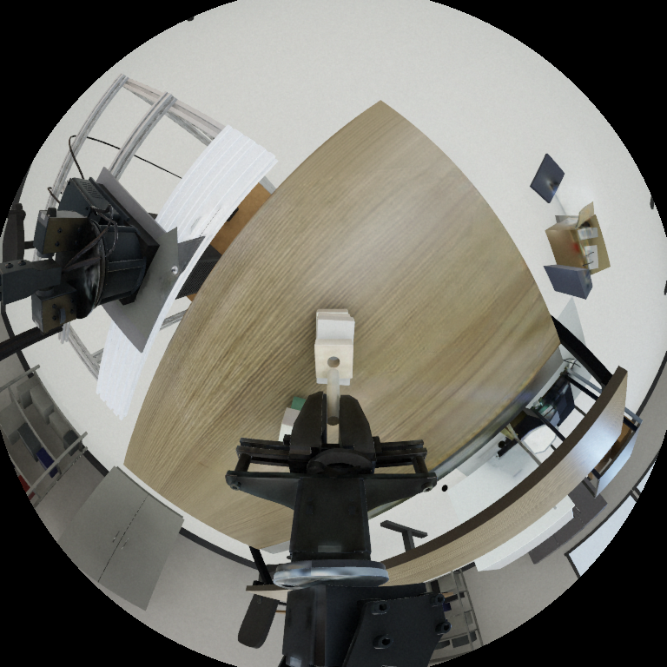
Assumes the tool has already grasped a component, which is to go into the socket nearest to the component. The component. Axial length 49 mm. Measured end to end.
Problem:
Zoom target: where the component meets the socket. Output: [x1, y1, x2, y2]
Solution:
[290, 320, 390, 420]
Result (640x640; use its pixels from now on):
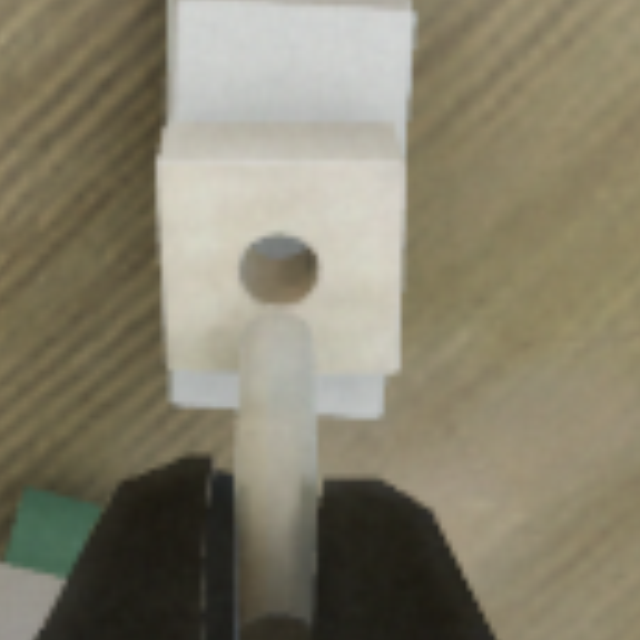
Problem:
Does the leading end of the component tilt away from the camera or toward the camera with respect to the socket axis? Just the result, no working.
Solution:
Toward
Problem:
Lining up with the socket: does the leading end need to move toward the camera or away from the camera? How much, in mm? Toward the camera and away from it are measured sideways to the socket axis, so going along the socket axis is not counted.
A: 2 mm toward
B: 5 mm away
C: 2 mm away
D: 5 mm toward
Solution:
D
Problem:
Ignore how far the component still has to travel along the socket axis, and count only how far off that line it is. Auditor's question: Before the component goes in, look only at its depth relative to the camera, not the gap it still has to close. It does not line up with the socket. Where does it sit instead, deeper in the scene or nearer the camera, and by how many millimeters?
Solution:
Deeper in the scene, 5 mm
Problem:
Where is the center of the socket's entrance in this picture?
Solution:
(278, 271)
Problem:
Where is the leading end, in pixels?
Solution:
(277, 339)
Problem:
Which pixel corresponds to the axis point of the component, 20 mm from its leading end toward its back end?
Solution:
(276, 448)
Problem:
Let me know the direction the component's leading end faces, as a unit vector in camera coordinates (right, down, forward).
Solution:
[0.00, -0.46, 0.89]
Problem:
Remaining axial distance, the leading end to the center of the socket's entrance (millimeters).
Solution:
9 mm
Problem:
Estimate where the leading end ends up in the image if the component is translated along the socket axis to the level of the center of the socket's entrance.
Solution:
(277, 306)
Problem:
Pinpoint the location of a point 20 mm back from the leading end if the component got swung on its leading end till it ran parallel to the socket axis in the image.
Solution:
(276, 423)
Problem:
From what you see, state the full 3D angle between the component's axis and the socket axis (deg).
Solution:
10
